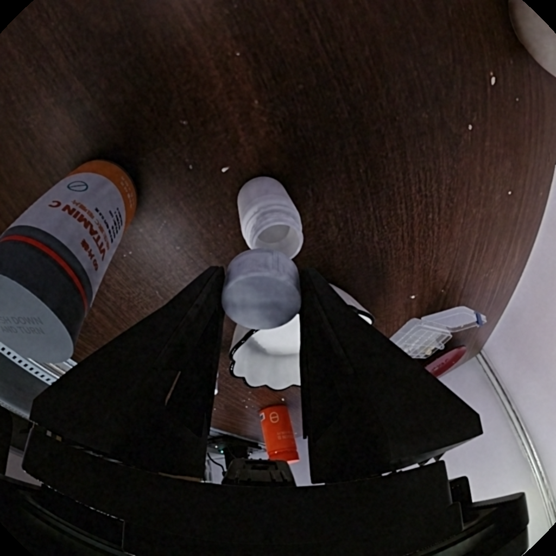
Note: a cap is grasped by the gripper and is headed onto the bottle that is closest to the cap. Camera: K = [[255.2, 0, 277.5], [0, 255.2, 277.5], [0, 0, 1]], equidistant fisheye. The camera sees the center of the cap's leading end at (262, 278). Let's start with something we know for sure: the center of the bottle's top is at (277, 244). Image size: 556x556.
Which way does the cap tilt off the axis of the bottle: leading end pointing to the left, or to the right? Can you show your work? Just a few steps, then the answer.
Leading end at (262, 278)
10 mm back along its center line: (261, 295)
If it were straight, that would be at (266, 296)
The difference has a component of 4.3 px to the left
At about 2.67 px/mm, that's 4.3 / 2.67 = 1.6 mm
Its back end leans asin(1.6 / 10) = 9° that way, so its leading end points to the right
Answer: Right
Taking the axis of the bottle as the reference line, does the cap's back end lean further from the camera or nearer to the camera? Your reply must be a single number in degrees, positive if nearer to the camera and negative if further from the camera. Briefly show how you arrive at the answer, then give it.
Leading end at (262, 278)
10 mm back along its center line: (261, 295)
If it were straight, that would be at (266, 296)
The difference has a component of 1.9 px nearer to the camera
At about 1.85 px/mm, that's 1.9 / 1.85 = 1.0 mm
Its back end leans asin(1.0 / 10) = 6° that way, so its leading end points further from the camera
Answer: 6
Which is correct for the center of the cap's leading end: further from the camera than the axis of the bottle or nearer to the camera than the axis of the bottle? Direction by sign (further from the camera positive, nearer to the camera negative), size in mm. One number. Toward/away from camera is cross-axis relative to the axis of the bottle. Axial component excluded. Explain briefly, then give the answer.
Leading end at (262, 278), bottle at (277, 244)
Gap along the axis ≈ 24.4 mm
Pushed straight on, it lands at (254, 244)
Its miss has a component of 5.8 px nearer to the camera
Scale that way ≈ 1.69 px/mm
Offset = 5.8 / 1.69 = 3.4 mm
Answer: -3.4
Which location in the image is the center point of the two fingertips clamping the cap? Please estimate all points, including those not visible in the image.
(262, 281)
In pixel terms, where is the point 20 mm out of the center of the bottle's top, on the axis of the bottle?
(287, 270)
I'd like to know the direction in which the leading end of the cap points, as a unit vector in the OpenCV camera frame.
[-0.01, -0.62, 0.78]
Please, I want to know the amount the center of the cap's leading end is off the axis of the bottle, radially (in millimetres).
11.3 mm
